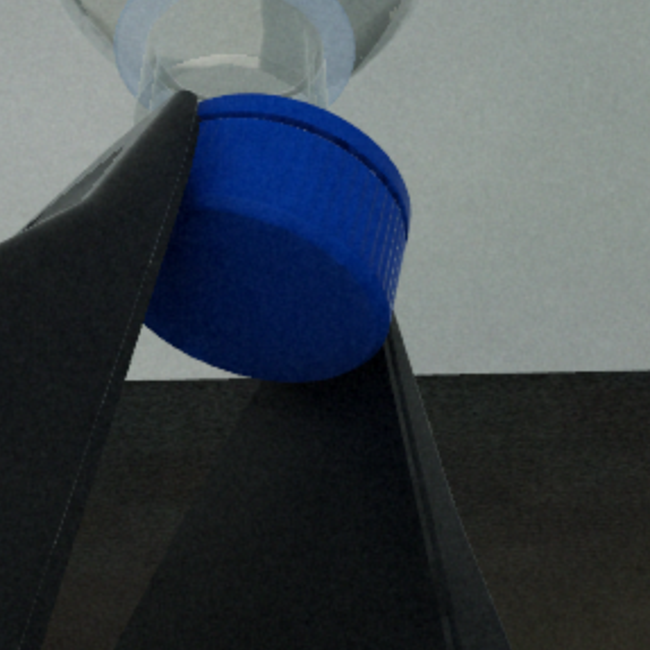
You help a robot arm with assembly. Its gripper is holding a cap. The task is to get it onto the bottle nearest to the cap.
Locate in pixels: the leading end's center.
(278, 195)
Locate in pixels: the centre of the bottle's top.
(232, 127)
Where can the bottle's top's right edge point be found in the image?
(330, 129)
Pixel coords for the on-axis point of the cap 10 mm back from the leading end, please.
(254, 263)
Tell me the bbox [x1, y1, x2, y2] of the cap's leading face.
[153, 91, 411, 279]
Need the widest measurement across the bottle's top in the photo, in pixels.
197
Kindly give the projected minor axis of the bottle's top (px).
134
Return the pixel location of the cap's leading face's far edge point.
(272, 274)
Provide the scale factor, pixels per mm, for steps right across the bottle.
8.2
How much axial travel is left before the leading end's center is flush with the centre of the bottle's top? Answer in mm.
10 mm
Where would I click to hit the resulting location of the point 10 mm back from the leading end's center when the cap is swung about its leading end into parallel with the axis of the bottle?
(279, 270)
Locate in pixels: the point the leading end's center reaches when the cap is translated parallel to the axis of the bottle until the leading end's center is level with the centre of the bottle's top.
(277, 133)
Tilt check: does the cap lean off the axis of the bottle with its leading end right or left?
Right
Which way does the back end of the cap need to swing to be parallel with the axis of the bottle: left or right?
Right
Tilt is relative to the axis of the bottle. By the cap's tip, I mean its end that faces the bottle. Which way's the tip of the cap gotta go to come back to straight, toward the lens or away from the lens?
Toward
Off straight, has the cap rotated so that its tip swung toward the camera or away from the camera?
Away from the camera
